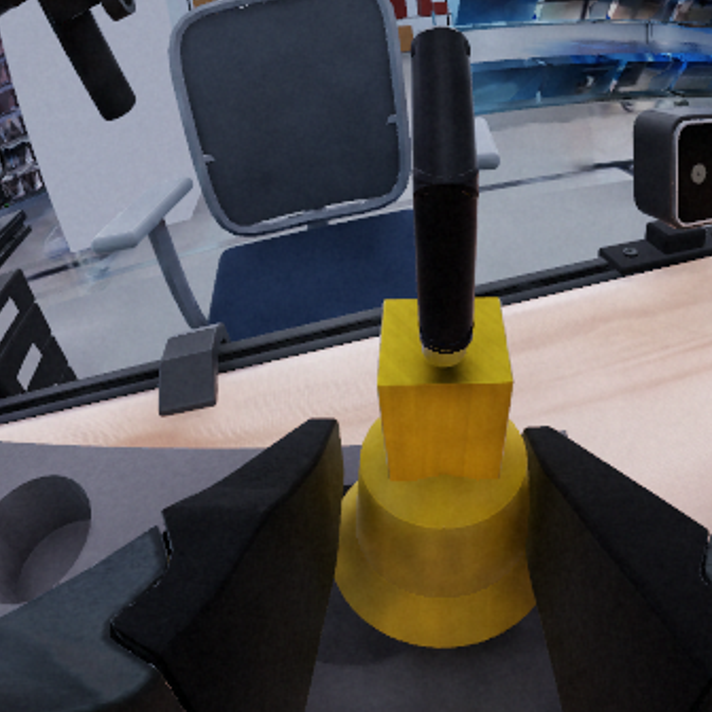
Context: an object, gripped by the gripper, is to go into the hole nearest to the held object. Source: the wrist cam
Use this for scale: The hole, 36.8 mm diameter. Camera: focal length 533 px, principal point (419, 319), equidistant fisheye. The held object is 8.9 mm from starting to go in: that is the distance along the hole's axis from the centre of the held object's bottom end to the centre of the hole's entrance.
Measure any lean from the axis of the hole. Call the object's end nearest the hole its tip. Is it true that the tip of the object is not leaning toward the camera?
Yes
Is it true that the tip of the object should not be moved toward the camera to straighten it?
No
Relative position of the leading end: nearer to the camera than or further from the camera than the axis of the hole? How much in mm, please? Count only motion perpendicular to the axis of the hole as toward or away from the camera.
nearer, 4.8 mm
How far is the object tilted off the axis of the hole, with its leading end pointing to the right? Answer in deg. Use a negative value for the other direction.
-2.5
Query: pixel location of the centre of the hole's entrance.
(352, 566)
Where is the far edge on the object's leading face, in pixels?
(412, 451)
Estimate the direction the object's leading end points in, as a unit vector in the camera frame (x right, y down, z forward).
[0.03, 0.76, 0.65]
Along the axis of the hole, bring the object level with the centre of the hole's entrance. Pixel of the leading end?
(446, 565)
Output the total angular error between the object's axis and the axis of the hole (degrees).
7.1°
